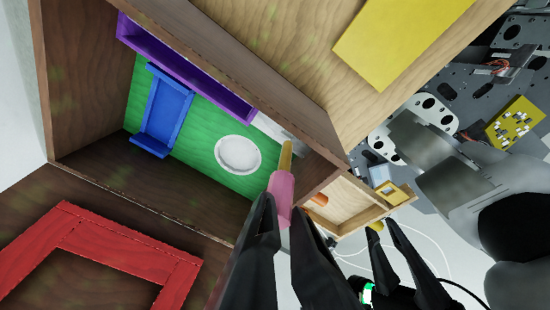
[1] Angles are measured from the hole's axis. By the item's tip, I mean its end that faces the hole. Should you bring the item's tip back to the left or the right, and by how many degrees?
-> The left, 2°

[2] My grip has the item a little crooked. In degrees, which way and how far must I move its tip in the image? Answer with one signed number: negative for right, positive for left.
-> 2°

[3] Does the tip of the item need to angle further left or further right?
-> Further left

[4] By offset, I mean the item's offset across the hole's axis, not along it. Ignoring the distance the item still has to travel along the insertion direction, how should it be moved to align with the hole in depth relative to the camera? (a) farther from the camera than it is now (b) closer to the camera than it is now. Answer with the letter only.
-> b

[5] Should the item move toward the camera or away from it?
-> toward

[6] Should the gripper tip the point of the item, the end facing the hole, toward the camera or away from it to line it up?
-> Away from it

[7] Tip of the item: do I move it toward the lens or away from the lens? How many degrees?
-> Away from the lens, 8°
